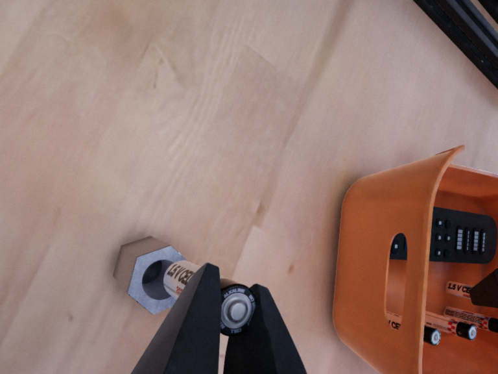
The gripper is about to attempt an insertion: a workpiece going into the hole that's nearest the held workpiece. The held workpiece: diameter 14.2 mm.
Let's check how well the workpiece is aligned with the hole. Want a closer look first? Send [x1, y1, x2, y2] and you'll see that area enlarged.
[110, 200, 270, 360]
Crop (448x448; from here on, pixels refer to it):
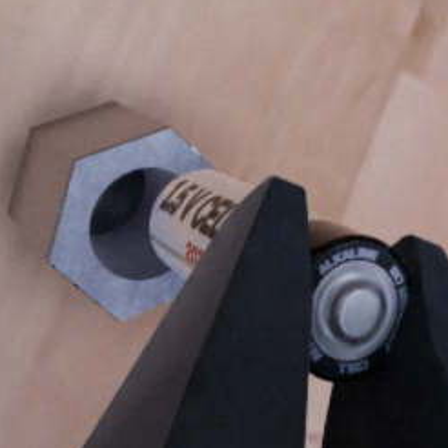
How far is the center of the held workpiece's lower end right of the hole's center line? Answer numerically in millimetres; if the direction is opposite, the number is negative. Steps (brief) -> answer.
Leading end at [198, 220], hole at [145, 223]
Gap along the axis ≈ 16.2 mm
Pushed straight in, it lands at [163, 198]
Its miss has a component of 18.0 px right
Scale that way ≈ 6.54 px/mm
Offset = 18.0 / 6.54 = 2.8 mm
Answer: 2.8
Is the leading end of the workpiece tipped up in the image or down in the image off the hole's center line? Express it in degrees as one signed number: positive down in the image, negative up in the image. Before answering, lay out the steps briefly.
Leading end at [198, 220]
50 mm back along its center line: [359, 313]
If it were straight, that would be at [365, 329]
The difference has a component of 17.6 px up in the image
At about 10.35 px/mm, that's 17.6 / 10.35 = 1.7 mm
Its back end leans asin(1.7 / 50) = 2° that way, so its leading end points down in the image
Answer: 2
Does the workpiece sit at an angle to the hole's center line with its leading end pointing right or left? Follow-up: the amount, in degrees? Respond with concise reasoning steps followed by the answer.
Leading end at [198, 220]
50 mm back along its center line: [359, 313]
If it were straight, that would be at [365, 329]
The difference has a component of 6.7 px left
At about 9.33 px/mm, that's 6.7 / 9.33 = 0.7 mm
Its back end leans asin(0.7 / 50) = 1° that way, so its leading end points right
Answer: 1° right
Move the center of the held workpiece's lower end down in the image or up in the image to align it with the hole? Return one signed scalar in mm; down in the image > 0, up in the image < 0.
3.6
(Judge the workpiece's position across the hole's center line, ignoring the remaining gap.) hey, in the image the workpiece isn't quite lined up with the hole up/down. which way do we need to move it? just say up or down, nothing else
down
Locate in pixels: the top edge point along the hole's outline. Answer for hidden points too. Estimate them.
[145, 167]
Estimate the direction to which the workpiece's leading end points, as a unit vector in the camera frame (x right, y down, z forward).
[-0.47, 0.04, 0.88]
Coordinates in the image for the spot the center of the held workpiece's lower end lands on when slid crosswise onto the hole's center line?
[179, 248]
